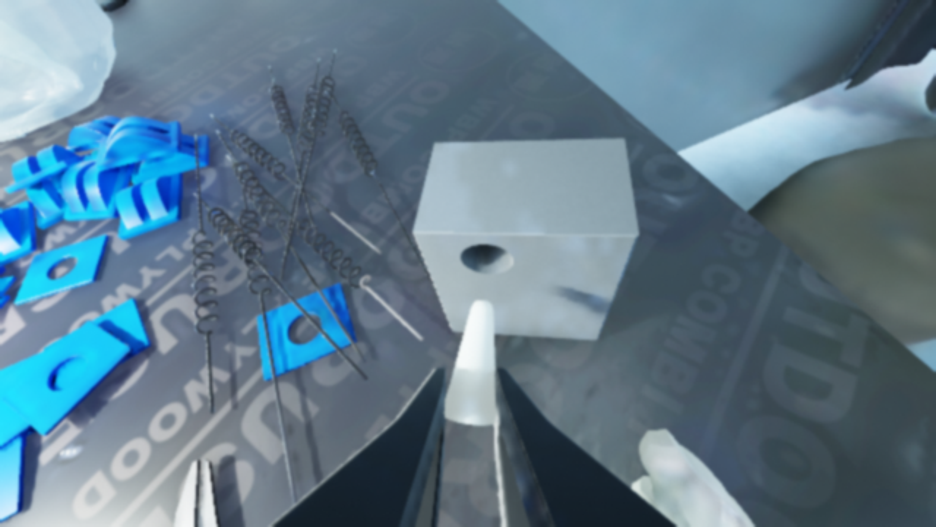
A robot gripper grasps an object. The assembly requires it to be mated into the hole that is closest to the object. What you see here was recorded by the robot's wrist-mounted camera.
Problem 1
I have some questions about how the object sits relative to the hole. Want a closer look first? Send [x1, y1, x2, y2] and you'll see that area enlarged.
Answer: [340, 170, 640, 470]
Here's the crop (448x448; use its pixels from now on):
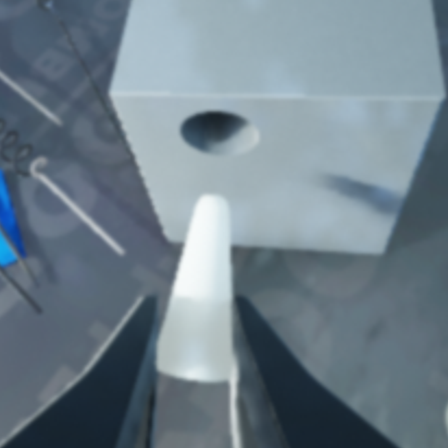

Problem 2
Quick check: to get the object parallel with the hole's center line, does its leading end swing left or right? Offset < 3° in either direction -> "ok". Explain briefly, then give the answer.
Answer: Leading end at (214, 195)
30 mm back along its center line: (195, 352)
If it were straight, that would be at (197, 351)
The difference has a component of 1.8 px left
At about 5.54 px/mm, that's 1.8 / 5.54 = 0.3 mm
Its back end leans asin(0.3 / 30) = 1° that way, so its leading end points right
Answer: ok

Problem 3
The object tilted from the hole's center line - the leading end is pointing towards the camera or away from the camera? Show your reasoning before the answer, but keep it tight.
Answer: If it were straight, the object would be seen about 63° from end-on
It's seen about 85° from end-on
Its back end leans 85 - 63 = 22° away from the camera, so its leading end points towards the camera
Answer: Towards

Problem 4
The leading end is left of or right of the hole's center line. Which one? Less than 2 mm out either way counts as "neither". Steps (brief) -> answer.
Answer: Leading end at (214, 195), hole at (219, 134)
Gap along the axis ≈ 12.7 mm
Pushed straight in, it lands at (219, 141)
Its miss has a component of 1.2 px right
Scale that way ≈ 4.78 px/mm
Offset = 1.2 / 4.78 = 0.3 mm
Answer: neither
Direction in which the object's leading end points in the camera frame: [0.13, -0.98, 0.18]
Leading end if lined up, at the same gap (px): (213, 189)
